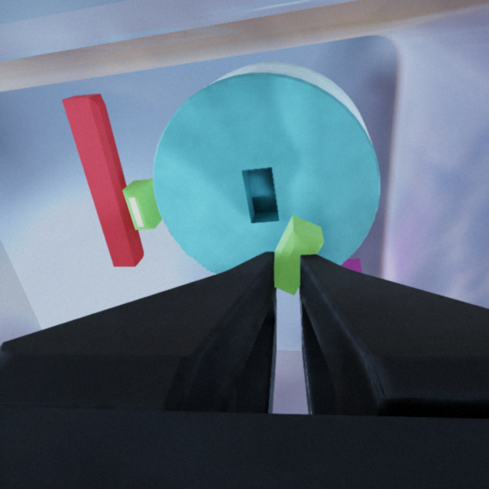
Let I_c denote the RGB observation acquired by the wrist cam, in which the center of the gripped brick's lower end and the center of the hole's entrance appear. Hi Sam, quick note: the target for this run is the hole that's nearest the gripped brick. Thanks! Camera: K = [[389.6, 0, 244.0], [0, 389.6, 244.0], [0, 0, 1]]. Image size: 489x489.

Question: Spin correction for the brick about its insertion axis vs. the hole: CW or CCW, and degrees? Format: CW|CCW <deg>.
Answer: CCW 31.5

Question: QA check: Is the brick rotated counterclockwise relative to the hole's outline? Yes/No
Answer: No

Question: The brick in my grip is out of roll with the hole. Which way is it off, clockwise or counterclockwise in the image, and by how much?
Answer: Clockwise, by 31.5°.

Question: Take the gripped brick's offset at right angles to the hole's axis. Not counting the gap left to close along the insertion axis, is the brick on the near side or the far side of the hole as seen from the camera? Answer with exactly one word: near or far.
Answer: far

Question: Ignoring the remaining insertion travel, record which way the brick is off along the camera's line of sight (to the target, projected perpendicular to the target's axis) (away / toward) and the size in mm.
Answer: Away, 5.5 mm

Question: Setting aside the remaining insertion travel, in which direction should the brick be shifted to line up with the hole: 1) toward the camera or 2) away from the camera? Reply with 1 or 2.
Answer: 1

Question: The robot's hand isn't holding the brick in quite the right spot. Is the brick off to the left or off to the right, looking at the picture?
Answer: It's off to the right.

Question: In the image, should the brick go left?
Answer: Yes

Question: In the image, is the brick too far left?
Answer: No

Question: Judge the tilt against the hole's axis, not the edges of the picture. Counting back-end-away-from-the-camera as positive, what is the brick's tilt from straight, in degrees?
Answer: -7.1 degrees

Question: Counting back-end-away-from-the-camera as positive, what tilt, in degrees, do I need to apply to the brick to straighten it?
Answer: 7.1 degrees

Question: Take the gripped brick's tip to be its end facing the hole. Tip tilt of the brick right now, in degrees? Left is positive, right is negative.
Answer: +3.0°

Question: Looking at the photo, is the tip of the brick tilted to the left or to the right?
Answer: To the left.
